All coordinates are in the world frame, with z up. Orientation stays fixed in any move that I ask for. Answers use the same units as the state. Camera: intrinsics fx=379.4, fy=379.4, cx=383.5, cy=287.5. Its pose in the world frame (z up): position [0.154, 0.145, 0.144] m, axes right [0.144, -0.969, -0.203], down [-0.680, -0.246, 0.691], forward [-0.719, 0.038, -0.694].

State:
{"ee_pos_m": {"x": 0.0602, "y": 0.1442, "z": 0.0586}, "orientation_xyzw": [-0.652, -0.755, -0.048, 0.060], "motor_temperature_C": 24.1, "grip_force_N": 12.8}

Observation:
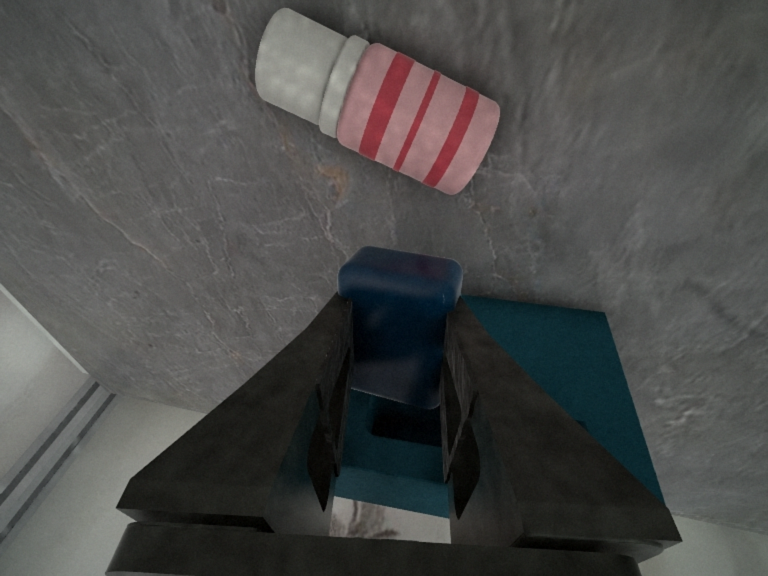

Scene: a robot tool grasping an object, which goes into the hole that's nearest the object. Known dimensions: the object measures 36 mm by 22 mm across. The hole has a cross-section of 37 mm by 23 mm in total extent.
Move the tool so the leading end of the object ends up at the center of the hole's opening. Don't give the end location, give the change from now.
{"x": -0.0160, "y": -0.0105, "z": 0.0015}
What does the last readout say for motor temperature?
24.1 C
